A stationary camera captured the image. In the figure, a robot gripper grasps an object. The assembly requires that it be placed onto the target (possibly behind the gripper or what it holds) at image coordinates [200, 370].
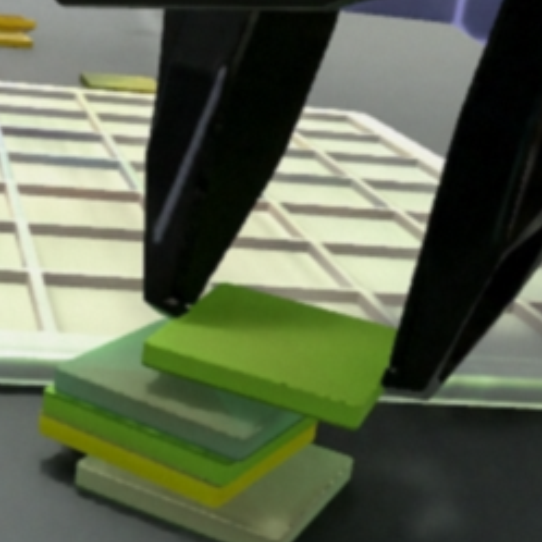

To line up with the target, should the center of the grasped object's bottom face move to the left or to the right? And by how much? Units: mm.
9.5 mm left
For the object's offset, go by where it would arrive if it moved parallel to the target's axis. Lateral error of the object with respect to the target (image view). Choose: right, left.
Right
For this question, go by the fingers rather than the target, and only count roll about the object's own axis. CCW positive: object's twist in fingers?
+6°
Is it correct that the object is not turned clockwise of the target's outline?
Yes
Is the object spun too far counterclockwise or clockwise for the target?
Counterclockwise
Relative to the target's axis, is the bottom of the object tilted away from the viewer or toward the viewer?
away
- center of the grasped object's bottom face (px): (279, 360)
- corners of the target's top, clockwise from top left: (51, 366), (164, 315), (341, 374), (245, 439)
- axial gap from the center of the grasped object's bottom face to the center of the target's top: 2.9 mm
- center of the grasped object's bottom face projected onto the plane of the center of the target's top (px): (276, 382)
